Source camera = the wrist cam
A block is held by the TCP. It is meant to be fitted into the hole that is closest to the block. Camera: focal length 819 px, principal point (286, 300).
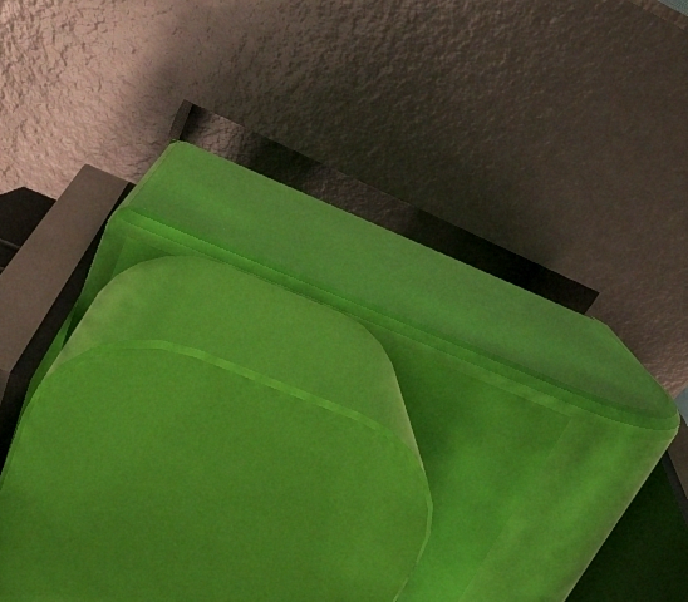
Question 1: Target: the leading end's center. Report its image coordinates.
(299, 427)
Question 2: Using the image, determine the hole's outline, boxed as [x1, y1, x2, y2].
[57, 98, 601, 554]
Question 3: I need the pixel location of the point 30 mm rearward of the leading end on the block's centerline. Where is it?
(304, 561)
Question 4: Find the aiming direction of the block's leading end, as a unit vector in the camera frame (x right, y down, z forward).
[0.00, -0.34, 0.94]
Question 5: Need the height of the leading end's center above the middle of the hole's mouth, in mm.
15.1 mm
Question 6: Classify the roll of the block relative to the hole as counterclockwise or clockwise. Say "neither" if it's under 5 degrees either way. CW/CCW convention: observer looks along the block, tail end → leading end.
neither
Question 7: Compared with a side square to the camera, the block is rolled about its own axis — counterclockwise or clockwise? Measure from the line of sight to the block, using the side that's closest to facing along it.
Clockwise
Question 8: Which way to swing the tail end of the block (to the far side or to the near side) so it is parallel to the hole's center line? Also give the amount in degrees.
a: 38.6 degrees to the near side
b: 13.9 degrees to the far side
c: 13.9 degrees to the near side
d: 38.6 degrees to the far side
b
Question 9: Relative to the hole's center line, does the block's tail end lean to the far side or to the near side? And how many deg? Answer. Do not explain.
Near side, 13.9 degrees
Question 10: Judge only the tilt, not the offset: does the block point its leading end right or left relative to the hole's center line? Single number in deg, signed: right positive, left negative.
-5.1
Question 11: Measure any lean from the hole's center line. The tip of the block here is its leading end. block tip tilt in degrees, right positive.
-5.1
